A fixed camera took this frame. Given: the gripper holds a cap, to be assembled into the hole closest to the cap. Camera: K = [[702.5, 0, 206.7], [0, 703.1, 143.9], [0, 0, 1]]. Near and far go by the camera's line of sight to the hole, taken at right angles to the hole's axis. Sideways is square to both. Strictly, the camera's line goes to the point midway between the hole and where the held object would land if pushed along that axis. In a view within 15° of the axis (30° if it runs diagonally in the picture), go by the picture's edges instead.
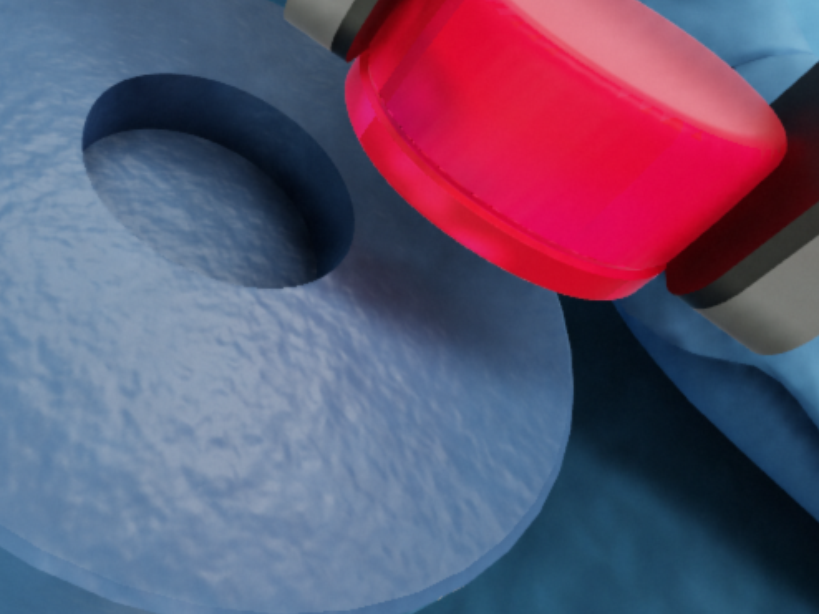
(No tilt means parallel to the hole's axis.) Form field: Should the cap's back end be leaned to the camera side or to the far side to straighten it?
The back end should be leaned 3° to the camera side.
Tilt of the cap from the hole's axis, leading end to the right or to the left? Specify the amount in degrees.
1° left
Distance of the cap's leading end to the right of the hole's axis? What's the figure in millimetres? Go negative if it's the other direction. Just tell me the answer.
21.9
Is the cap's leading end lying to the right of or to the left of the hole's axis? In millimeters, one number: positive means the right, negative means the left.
21.9
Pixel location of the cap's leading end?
x=490, y=162
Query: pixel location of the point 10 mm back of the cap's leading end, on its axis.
x=563, y=81
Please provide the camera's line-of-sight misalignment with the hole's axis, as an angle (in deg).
51
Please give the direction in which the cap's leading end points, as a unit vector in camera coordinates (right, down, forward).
[-0.39, 0.71, 0.58]
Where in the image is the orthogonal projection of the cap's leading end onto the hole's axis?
x=289, y=44
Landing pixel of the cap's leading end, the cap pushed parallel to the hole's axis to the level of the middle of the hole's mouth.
x=394, y=272
